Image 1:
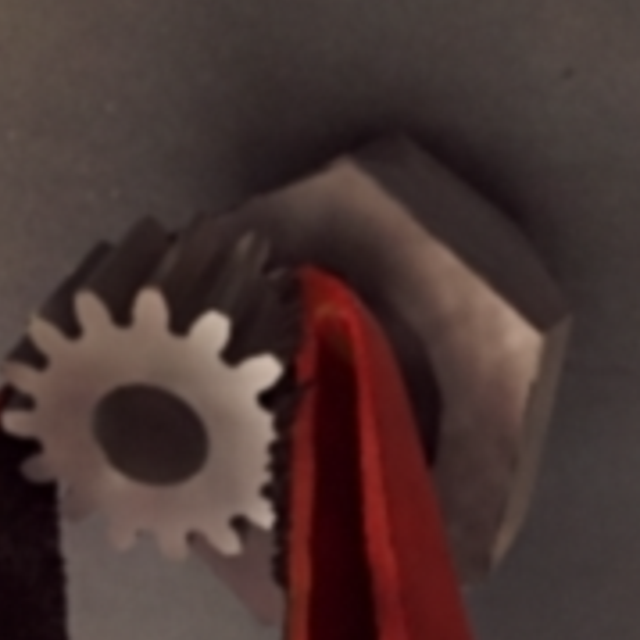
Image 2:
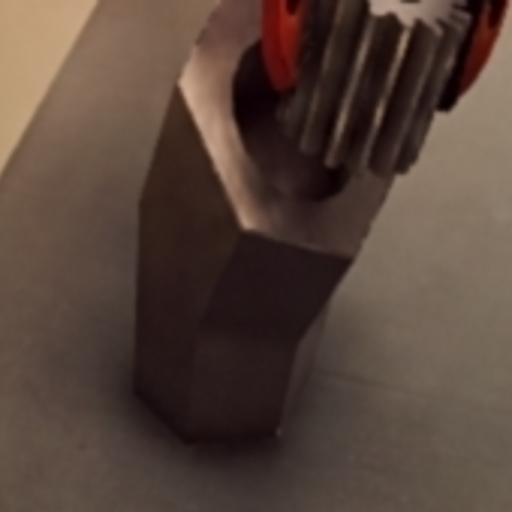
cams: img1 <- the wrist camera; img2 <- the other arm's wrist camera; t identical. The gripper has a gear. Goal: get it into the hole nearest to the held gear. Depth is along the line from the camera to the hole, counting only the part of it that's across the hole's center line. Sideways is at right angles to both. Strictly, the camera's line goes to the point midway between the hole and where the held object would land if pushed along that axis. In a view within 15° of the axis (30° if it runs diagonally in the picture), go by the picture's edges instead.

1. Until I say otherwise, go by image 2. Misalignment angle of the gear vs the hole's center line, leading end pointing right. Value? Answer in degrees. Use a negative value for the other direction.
16
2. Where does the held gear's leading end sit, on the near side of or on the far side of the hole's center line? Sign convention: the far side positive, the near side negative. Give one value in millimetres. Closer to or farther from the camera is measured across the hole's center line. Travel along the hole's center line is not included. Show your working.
Image 2: leading end at [346, 137], hole at [297, 119]
Image 1: leading end at [198, 343], hole at [306, 408]
Let g be the gap along the axis, d the offset away from image 2's camera, and s the offset to the right in image 2
s ≈ 14.4 mm
In image 2 it looks 4.3 mm out along the axis: 0.8 g + 0.59 d - 0.02 s = 4.3
In image 1 it looks -15.5 mm across the axis (down is positive): 0.79 d - 0.61 s = -15.5
Solving: g = 12.0 mm, d = -8.5 mm
Answer: -8.5
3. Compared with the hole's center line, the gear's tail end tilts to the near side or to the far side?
Far side
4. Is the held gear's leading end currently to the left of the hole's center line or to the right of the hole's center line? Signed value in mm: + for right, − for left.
14.4
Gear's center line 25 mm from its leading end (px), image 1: [149, 435]
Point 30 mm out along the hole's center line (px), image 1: [215, 449]
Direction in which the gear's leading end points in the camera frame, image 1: [0.30, -0.41, 0.86]
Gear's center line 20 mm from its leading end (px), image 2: [382, 22]
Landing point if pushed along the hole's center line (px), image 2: [322, 180]
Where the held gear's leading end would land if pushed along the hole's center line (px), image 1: [234, 334]
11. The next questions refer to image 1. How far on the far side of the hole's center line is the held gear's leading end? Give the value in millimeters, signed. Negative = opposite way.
8.0
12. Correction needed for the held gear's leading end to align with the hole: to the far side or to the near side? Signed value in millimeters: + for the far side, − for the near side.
-8.0
